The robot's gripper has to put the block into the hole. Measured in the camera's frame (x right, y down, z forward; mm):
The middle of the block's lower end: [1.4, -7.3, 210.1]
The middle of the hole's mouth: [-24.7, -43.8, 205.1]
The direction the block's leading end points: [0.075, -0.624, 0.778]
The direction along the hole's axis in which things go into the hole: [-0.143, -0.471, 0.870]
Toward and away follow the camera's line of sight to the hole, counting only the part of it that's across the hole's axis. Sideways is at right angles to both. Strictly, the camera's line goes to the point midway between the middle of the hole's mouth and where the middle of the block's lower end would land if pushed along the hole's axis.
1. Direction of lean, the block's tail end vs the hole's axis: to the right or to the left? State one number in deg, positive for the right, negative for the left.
-14

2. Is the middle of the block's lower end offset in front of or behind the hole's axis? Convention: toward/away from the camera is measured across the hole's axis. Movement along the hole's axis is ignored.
Behind

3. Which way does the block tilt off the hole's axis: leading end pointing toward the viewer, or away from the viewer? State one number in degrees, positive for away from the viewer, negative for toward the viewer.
-8

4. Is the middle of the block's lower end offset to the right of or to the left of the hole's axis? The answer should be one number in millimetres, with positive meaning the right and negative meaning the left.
+16.2
